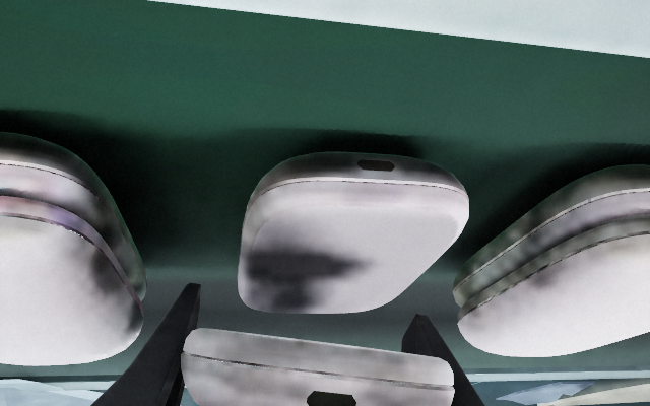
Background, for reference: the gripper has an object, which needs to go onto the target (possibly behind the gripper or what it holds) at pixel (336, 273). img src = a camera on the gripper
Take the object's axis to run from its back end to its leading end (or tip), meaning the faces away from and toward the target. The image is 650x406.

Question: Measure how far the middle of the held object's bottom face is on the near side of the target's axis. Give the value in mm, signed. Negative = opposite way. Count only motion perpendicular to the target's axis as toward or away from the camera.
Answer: 9
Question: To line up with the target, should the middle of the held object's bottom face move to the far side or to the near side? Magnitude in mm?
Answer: 9 mm to the far side
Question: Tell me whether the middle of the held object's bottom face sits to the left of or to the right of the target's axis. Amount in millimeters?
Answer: 10 mm left
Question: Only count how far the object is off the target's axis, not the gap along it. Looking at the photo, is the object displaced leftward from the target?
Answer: Yes
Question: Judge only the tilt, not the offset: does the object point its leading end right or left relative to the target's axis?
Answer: Right
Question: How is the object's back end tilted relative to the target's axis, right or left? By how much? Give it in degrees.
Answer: 9.5° left
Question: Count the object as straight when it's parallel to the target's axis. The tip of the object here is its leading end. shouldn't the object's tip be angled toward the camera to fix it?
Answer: no
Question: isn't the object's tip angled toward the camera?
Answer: yes
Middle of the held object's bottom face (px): x=304, y=340
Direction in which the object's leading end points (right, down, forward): [0.12, -0.96, 0.25]
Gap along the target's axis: 21 mm
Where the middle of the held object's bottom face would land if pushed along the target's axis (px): x=302, y=264
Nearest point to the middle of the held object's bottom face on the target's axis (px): x=340, y=345
